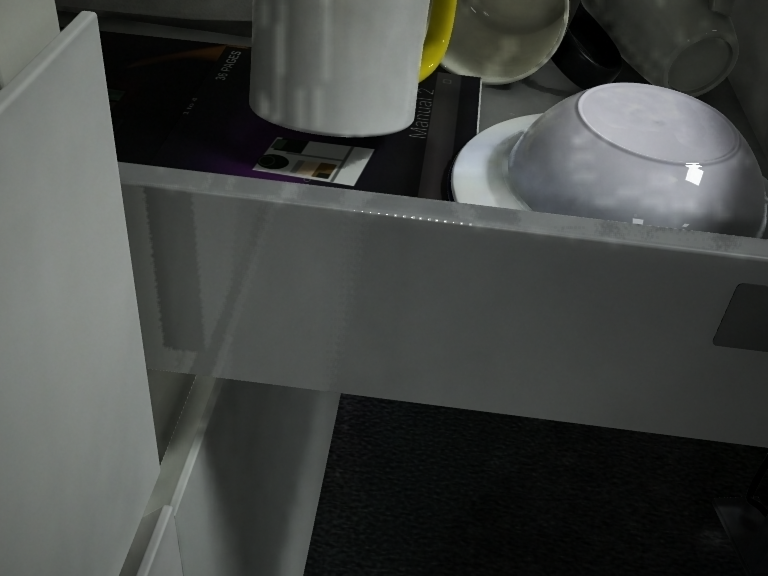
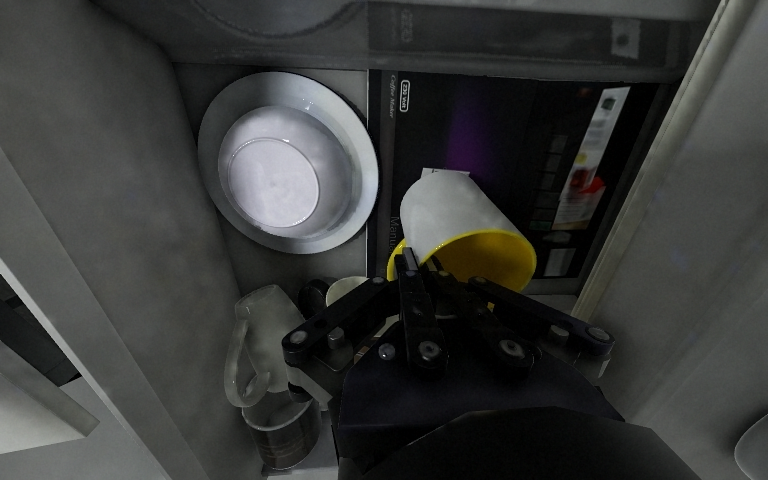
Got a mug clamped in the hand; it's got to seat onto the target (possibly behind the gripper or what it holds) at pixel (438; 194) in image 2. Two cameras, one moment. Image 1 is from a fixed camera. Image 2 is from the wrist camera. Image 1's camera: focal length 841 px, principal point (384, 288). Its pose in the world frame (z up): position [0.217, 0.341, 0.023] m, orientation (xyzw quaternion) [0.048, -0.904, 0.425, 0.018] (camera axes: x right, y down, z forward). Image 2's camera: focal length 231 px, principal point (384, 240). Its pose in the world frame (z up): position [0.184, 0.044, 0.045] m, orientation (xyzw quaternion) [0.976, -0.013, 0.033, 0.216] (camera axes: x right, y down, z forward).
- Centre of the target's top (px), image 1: (321, 151)
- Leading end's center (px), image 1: (332, 112)
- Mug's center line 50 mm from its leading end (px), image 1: (340, 6)
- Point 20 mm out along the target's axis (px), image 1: (322, 115)
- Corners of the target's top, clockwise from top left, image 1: (225, 46), (483, 77), (467, 312), (86, 260)
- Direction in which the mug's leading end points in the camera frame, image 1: [-0.11, 0.88, 0.46]
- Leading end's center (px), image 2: (439, 208)
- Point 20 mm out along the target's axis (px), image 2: (444, 199)
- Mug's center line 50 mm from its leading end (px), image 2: (453, 238)
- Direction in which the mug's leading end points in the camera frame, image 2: [-0.05, -0.60, 0.79]
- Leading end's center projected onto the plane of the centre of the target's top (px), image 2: (435, 204)
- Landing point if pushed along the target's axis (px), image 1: (331, 142)

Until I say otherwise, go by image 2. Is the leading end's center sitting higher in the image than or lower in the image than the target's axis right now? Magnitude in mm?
Lower, 10 mm

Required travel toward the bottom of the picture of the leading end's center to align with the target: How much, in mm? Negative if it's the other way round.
-10

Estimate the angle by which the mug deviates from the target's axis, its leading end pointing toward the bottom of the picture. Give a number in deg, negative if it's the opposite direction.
-12

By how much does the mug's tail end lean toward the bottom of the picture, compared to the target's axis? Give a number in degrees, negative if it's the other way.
12

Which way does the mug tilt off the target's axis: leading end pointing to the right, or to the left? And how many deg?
Right, 1 degree

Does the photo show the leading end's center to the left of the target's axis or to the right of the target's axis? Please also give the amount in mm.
Left, 3 mm

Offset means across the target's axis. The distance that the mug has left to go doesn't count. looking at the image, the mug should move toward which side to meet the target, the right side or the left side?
the right side
